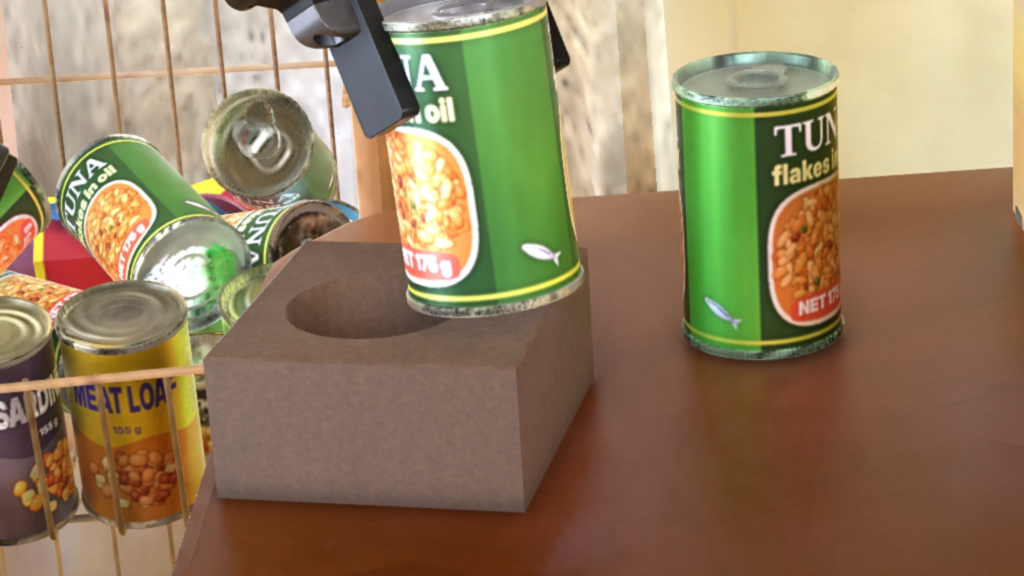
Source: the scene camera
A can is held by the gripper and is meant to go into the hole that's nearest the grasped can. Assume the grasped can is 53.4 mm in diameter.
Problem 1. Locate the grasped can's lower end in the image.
(496, 289)
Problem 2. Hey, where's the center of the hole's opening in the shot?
(375, 304)
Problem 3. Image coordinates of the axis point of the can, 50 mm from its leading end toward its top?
(473, 127)
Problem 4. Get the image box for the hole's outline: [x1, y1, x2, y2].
[284, 272, 465, 339]
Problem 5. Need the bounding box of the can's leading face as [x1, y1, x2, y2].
[407, 262, 584, 318]
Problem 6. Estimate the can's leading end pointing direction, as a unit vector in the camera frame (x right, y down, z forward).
[0.13, 0.95, 0.28]
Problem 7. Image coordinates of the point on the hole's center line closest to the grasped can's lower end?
(374, 292)
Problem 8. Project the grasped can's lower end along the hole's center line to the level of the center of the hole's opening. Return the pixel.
(496, 302)
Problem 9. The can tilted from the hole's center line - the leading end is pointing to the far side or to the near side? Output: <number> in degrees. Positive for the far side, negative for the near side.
-4.3
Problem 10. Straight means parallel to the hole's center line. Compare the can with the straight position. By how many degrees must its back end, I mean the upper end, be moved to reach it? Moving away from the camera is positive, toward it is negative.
-4.3°
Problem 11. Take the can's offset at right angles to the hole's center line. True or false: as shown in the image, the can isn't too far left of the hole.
True
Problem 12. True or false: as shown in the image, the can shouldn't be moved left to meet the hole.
False
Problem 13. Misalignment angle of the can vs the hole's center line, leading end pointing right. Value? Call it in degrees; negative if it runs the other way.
3.9
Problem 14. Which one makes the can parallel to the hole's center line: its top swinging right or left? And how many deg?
right, 3.9°
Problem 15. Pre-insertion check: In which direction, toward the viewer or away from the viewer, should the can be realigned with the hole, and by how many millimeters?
Away from the viewer, 5 mm
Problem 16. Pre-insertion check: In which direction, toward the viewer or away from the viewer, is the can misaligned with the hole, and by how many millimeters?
Toward the viewer, 5 mm
